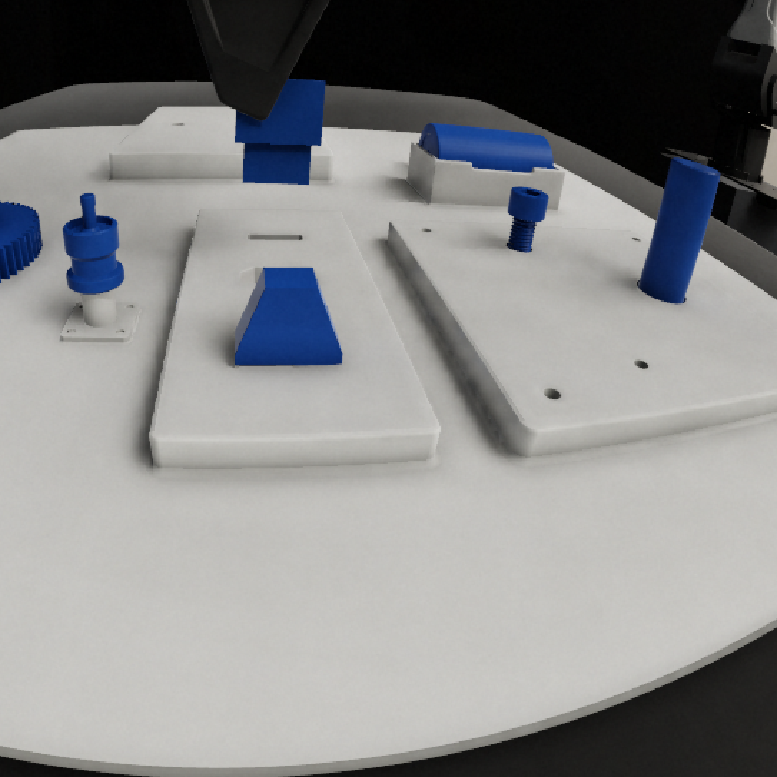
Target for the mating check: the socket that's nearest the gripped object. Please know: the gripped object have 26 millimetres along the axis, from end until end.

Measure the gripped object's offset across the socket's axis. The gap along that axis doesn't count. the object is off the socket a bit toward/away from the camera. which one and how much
away, 7.6 mm
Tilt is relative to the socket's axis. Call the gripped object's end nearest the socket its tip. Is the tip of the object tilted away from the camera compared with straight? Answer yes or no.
no
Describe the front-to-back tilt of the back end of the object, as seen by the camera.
Leaning away from the camera
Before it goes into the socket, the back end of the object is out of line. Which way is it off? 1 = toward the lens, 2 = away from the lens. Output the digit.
2
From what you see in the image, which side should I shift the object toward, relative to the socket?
The right
